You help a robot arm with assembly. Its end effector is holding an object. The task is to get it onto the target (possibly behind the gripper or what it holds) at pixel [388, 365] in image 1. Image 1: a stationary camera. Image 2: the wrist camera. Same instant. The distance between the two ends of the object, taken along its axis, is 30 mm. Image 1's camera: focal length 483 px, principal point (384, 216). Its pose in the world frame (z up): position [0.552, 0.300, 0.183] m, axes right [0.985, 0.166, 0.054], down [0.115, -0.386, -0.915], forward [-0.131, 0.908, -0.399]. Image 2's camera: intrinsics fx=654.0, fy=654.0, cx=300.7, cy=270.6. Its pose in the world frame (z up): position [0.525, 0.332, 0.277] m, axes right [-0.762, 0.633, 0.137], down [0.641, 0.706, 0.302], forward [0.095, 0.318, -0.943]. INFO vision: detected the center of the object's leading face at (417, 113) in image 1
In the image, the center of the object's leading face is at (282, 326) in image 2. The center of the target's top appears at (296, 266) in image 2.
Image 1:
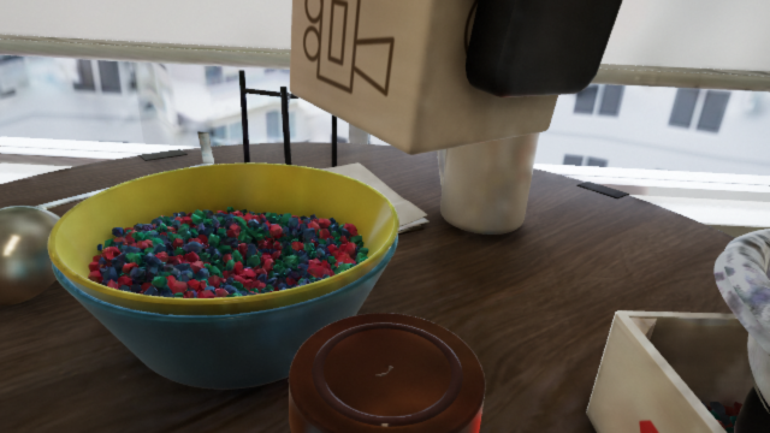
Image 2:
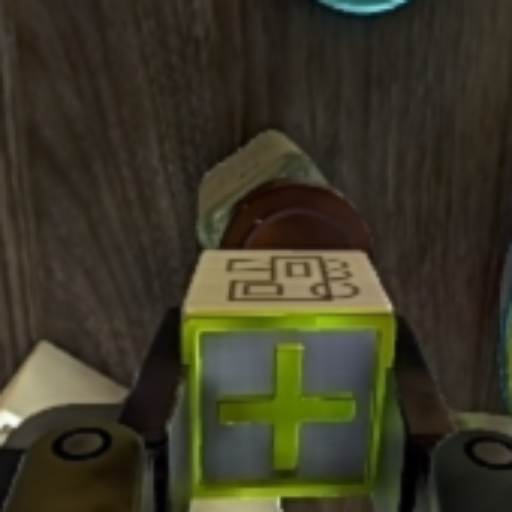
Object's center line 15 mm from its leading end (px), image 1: (433, 9)
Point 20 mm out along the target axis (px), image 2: (307, 290)
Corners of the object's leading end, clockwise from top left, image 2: (200, 248), (366, 250), (358, 399), (204, 398)
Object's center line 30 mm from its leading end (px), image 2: (285, 412)
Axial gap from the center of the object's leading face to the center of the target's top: 61 mm
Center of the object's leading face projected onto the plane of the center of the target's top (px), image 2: (258, 240)
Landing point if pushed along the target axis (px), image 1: (393, 409)
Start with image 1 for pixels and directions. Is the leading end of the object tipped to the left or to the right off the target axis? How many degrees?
Left, 4°
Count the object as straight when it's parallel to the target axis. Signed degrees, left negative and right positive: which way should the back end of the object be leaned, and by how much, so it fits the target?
-4°
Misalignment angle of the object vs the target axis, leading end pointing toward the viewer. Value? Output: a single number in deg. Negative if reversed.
-4
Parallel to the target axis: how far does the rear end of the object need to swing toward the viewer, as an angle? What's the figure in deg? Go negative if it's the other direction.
-4
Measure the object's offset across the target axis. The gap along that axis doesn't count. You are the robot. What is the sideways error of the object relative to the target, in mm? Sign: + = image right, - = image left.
+2 mm
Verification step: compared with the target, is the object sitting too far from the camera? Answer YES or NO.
NO
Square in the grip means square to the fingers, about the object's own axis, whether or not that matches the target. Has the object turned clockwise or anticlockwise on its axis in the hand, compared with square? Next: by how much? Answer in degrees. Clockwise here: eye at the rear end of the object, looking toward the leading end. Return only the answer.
Anticlockwise, 2°
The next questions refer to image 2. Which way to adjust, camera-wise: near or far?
Far.
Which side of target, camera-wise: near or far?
Near.
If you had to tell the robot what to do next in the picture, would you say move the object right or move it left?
I'd say move it right.
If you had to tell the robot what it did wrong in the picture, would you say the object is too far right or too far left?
I'd say it's too far left.
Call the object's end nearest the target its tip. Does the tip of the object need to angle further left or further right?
Further left
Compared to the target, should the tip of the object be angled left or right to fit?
Left.
